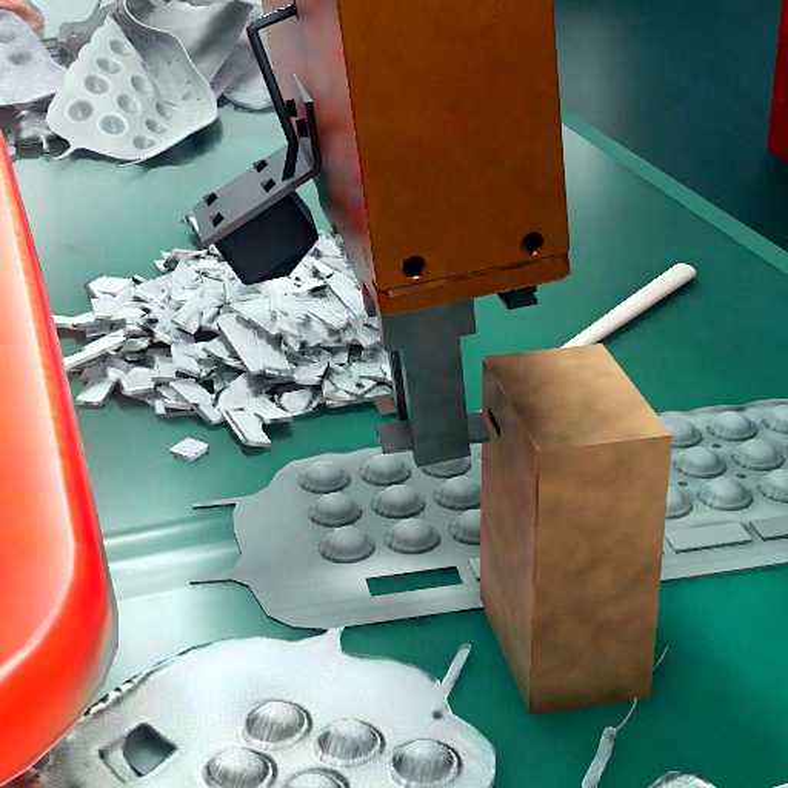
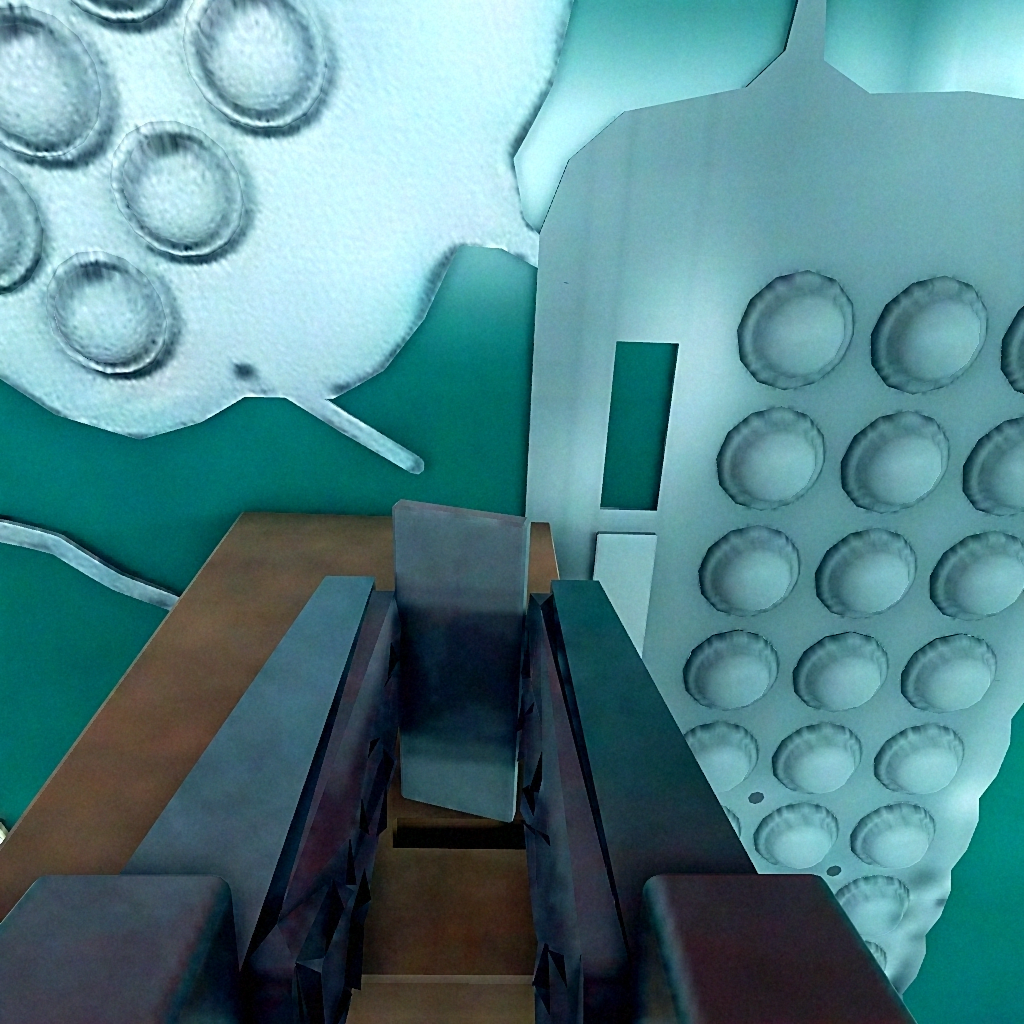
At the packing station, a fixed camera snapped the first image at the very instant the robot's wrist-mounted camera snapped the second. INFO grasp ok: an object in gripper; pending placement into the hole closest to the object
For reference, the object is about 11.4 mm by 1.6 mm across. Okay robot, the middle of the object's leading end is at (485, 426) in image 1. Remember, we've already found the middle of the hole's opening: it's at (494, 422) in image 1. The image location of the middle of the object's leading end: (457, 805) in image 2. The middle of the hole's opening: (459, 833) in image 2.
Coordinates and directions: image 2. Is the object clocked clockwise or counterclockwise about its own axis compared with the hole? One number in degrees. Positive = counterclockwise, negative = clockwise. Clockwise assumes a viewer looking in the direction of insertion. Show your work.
Across its leading end, its midline runs from (403, 792) to (513, 818)
Matched to the hole, that would run from (399, 805) to (515, 806)
So it's rolled about 16° clockwise
=> -16

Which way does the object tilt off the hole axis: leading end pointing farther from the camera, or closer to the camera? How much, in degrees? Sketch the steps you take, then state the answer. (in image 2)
Leading end at (457, 805)
30 mm back along its center line: (460, 533)
If it were straight, that would be at (465, 531)
The difference has a component of 1.5 px closer to the camera
At about 5.32 px/mm, that's 1.5 / 5.32 = 0.3 mm
Its rear end leans asin(0.3 / 30) = 1° that way, so its leading end points farther from the camera
=> 1° farther

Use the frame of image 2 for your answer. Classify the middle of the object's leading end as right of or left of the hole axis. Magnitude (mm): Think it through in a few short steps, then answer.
Leading end at (457, 805), hole at (459, 833)
Gap along the axis ≈ 2.6 mm
Pushed straight in, it lands at (457, 825)
Its miss has a component of 2.7 px left
Scale that way ≈ 10.08 px/mm
Offset = 2.7 / 10.08 = 0.3 mm
=> 0.3 mm left

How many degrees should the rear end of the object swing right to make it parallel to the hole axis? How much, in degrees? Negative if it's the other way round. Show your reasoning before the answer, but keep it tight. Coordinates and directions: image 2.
Leading end at (457, 805)
30 mm back along its center line: (460, 533)
If it were straight, that would be at (465, 531)
The difference has a component of 4.5 px left
At about 12.21 px/mm, that's 4.5 / 12.21 = 0.4 mm
Its rear end leans asin(0.4 / 30) = 1° that way, so its leading end points right
=> 1

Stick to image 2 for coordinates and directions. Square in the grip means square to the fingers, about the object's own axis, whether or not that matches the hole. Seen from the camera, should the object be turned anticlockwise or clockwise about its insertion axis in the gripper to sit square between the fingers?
Anticlockwise

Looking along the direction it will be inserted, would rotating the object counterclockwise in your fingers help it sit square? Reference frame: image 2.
Yes

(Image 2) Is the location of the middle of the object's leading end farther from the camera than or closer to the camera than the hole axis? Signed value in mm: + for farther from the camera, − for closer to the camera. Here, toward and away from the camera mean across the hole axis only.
1.0

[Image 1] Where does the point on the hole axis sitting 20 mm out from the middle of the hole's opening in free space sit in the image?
(428, 430)

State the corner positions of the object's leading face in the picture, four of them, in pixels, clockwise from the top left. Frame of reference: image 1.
(481, 411), (491, 438), (490, 442), (480, 415)

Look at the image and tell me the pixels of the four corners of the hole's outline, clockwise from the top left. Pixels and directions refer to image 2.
(393, 817), (527, 819), (529, 849), (388, 847)

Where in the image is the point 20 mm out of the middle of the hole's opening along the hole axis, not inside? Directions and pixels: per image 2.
(464, 665)

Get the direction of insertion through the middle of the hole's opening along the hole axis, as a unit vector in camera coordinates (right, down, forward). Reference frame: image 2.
[-0.05, 0.91, 0.41]

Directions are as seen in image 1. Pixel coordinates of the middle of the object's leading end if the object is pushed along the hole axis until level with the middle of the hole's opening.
(494, 425)
